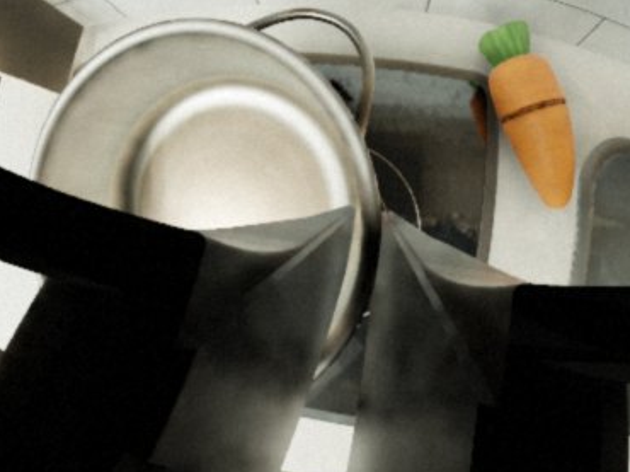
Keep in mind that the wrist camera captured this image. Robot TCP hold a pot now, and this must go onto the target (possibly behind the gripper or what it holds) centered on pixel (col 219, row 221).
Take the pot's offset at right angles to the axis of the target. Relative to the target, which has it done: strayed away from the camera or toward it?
toward
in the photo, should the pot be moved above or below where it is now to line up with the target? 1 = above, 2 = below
2
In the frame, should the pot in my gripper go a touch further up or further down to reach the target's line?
down
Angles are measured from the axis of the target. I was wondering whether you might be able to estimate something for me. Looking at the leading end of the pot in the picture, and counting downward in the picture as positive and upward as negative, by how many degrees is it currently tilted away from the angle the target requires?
-8.1°
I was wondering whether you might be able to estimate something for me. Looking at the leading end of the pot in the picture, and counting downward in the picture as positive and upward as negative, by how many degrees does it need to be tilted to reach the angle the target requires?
+8.1°
